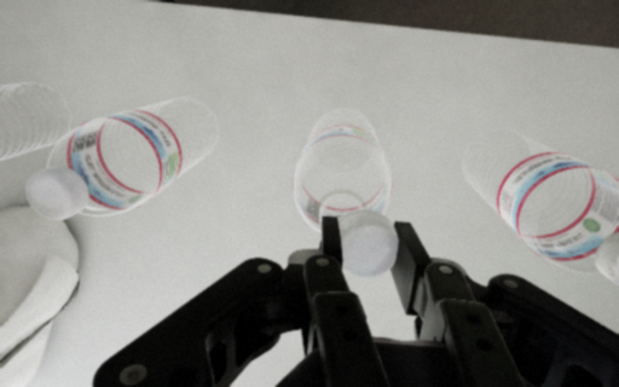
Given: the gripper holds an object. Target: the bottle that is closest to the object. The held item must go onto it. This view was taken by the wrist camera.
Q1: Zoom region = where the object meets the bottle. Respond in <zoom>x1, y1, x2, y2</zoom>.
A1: <zoom>270, 170, 420, 320</zoom>
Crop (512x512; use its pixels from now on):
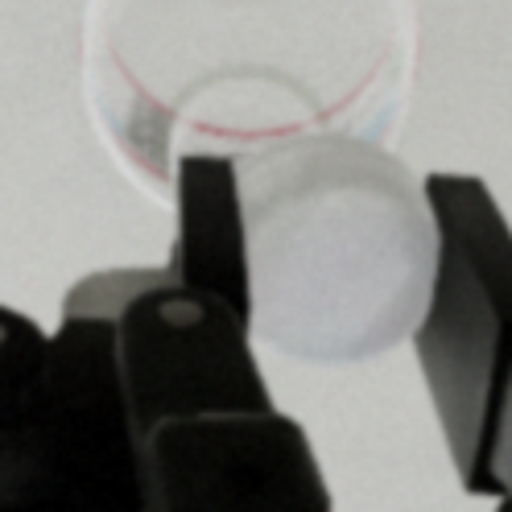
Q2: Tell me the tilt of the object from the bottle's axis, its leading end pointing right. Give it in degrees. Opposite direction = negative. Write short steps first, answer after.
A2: Leading end at [321, 232]
10 mm back along its center line: [330, 268]
If it were straight, that would be at [325, 269]
The difference has a component of 4.9 px right
At about 8.22 px/mm, that's 4.9 / 8.22 = 0.6 mm
Its back end leans asin(0.6 / 10) = 3° that way, so its leading end points left
So: -3
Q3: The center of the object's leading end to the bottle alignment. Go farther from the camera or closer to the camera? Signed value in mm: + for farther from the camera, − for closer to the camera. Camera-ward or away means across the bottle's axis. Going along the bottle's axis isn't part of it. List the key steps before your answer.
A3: Leading end at [321, 232], bottle at [245, 177]
Gap along the axis ≈ 22.1 mm
Pushed straight on, it lands at [314, 162]
Its miss has a component of 12.9 px closer to the camera
Scale that way ≈ 6.2 px/mm
Offset = 12.9 / 6.2 = 2.1 mm
So: 2.1
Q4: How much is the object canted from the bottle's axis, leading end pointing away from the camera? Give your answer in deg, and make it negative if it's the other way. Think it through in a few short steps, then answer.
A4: Leading end at [321, 232]
10 mm back along its center line: [330, 268]
If it were straight, that would be at [325, 269]
The difference has a component of 0.7 px closer to the camera
At about 7.2 px/mm, that's 0.7 / 7.2 = 0.1 mm
Its back end leans asin(0.1 / 10) = 1° that way, so its leading end points farther from the camera
So: 1
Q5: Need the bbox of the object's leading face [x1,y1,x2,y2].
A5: [212, 131, 431, 327]
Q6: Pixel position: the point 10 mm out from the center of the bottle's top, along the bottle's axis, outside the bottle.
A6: [245, 207]
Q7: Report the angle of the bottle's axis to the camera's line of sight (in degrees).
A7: 25
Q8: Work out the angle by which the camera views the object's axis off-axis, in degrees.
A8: 27
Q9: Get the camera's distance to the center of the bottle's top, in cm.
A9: 19.0 cm
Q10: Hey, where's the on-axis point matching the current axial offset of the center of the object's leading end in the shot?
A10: [244, 248]
